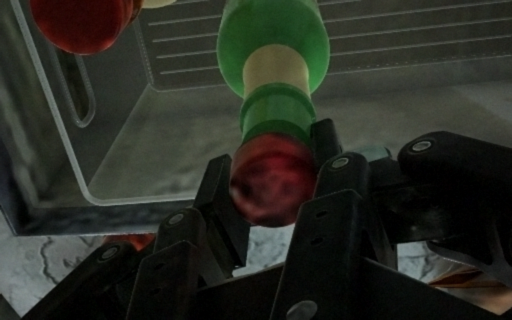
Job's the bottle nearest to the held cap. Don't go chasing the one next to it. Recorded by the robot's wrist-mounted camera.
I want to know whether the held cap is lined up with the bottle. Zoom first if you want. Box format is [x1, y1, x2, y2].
[190, 80, 350, 240]
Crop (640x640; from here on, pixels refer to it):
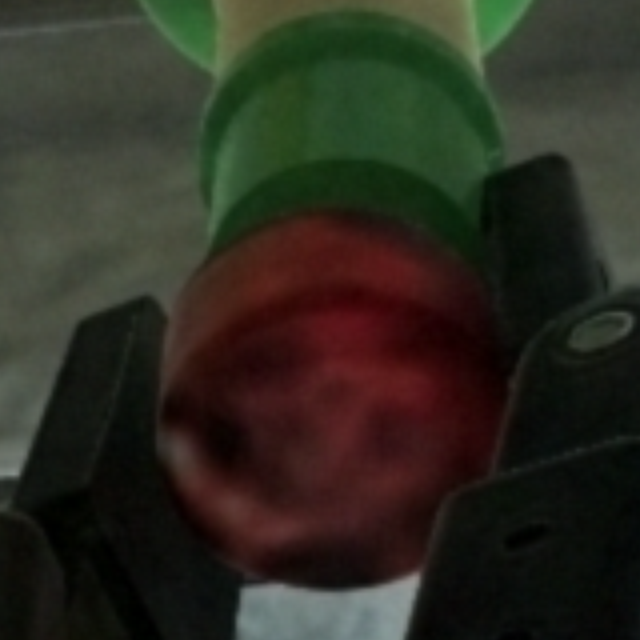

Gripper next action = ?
Tilt the held cap's tail end 4 deg to the left and 2 deg away from the viewer, pivoting on its leading end. Move the held cap 0.0009 m to the right and 0.0018 m toward the viewer. Then guide it straight on.
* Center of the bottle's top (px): (347, 285)
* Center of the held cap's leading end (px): (331, 356)
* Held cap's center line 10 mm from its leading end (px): (339, 431)
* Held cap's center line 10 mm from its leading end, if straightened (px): (327, 436)
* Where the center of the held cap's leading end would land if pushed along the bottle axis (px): (334, 305)
